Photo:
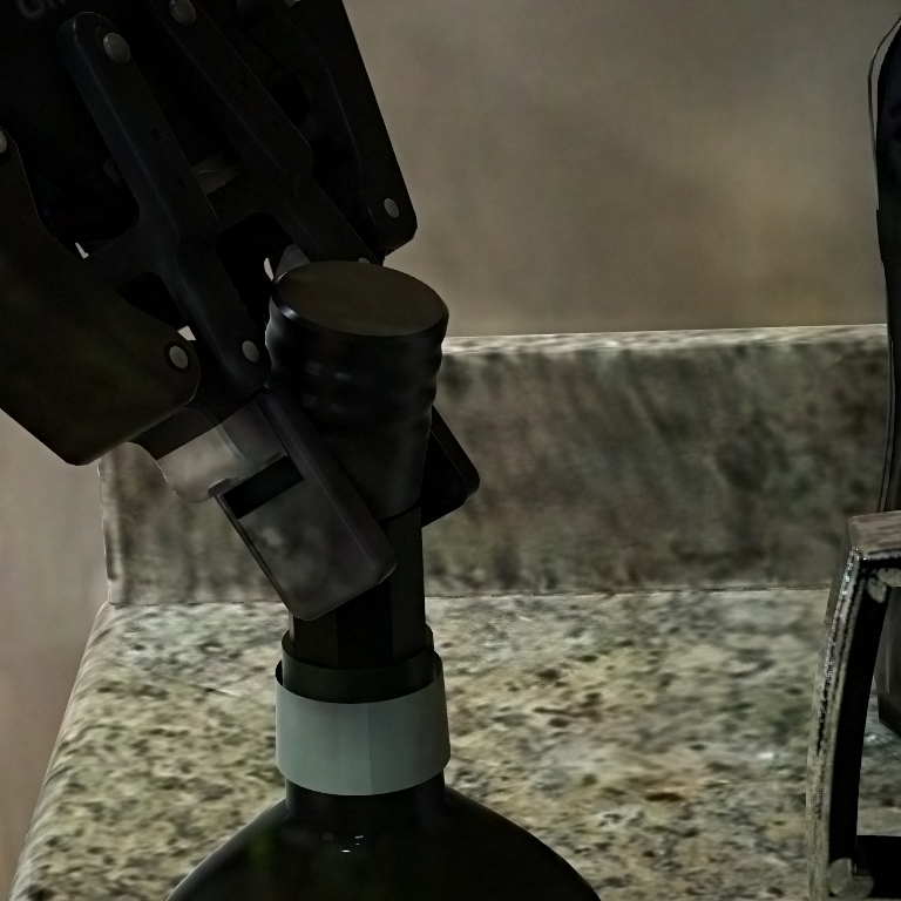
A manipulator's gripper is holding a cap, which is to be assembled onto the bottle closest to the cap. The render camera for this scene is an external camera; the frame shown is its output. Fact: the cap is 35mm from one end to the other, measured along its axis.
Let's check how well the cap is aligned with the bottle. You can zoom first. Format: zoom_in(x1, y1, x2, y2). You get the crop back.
zoom_in(70, 210, 510, 650)
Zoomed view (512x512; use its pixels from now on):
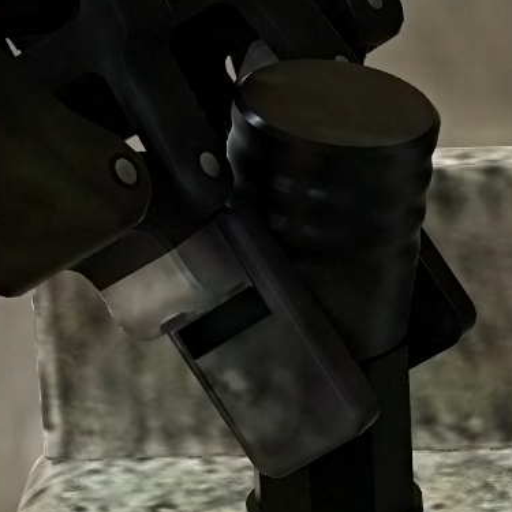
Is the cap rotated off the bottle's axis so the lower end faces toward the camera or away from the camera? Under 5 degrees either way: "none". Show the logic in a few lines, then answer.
If it were straight, the cap would be seen about 69° from end-on
It's seen about 61° from end-on
Its top leans 69 - 61 = 8° toward the camera, so its lower end points away from the camera
Answer: Away
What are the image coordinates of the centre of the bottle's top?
[326, 340]
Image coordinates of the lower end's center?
[306, 311]
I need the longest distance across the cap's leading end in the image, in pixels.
203 px
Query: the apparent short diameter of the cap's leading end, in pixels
97 px
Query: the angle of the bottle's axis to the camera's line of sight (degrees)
69 degrees
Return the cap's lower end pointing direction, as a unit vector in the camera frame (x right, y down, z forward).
[-0.15, 0.87, 0.47]
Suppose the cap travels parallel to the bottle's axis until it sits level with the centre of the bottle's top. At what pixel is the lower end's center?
[308, 346]
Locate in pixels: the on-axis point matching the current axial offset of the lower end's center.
[324, 305]
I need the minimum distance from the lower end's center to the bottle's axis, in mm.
3.3 mm
